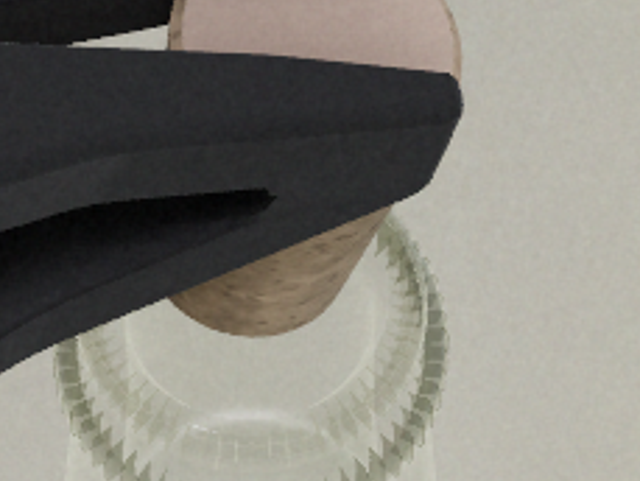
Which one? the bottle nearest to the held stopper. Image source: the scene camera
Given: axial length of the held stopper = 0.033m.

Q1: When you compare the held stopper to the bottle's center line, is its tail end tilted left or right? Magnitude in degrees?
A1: 9.7° right
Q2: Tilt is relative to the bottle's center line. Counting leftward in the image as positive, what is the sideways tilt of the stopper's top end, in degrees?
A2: -9.7°
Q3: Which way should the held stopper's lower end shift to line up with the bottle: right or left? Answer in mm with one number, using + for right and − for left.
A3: +0.5
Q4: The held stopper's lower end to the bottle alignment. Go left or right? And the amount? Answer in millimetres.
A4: 0.5 mm right
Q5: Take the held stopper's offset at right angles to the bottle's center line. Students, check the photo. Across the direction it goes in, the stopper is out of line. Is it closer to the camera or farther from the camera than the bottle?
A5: Farther
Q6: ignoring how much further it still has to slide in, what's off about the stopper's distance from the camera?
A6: it's too far
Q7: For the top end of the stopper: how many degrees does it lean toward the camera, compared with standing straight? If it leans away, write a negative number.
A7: -3.0°
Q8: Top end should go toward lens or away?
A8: toward
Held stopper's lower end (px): (244, 249)
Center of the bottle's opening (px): (250, 291)
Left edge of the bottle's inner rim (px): (111, 291)
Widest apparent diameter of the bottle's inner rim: 277 px
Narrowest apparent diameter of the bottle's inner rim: 248 px
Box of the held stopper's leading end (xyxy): [139, 155, 348, 343]
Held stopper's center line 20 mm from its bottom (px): (287, 127)
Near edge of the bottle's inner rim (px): (250, 417)
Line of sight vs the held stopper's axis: 30.0°
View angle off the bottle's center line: 25.3°
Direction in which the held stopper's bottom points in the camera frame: [-0.17, 0.46, 0.87]
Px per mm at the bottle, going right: 12.5
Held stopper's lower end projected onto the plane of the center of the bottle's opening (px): (244, 273)
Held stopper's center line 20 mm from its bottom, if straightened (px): (244, 137)
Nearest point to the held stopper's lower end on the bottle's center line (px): (250, 266)
